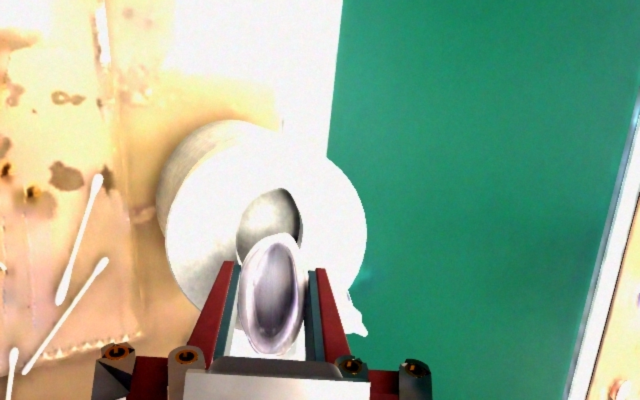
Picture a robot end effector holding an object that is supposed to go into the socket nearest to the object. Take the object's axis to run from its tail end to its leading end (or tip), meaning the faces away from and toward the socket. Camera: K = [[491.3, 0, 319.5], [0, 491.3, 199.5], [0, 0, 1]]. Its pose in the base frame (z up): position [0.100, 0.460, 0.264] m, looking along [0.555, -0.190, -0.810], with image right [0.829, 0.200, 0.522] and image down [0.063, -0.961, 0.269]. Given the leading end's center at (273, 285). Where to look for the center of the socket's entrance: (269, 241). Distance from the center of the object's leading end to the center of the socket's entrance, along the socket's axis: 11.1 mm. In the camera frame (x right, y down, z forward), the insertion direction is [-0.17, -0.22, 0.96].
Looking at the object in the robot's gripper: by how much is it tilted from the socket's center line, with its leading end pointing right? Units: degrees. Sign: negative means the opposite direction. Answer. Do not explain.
+3.8
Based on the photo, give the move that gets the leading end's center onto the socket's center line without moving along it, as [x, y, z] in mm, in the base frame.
[-3.5, 16.2, -1.4]
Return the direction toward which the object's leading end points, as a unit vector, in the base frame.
[0.47, -0.10, -0.87]
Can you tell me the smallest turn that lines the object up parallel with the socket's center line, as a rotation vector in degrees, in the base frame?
[5, 6, 2]
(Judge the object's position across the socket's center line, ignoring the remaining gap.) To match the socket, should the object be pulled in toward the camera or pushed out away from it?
Pulled in
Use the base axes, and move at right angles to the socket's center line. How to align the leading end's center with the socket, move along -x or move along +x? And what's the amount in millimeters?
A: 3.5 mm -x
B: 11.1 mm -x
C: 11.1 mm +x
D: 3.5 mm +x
A
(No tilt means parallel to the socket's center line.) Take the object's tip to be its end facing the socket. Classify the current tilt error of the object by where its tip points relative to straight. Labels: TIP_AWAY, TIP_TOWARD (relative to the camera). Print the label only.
TIP_AWAY
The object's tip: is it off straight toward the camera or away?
Away, by 7.5°.
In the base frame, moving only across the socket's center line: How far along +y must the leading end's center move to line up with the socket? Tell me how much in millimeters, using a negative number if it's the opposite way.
+16.2
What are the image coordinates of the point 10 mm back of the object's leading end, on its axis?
(272, 292)
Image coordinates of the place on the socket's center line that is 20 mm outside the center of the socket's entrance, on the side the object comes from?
(272, 256)
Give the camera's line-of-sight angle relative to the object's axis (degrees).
16.3
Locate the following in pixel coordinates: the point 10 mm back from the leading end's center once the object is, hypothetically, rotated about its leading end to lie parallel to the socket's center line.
(275, 295)
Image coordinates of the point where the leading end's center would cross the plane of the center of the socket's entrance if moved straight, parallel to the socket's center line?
(271, 276)
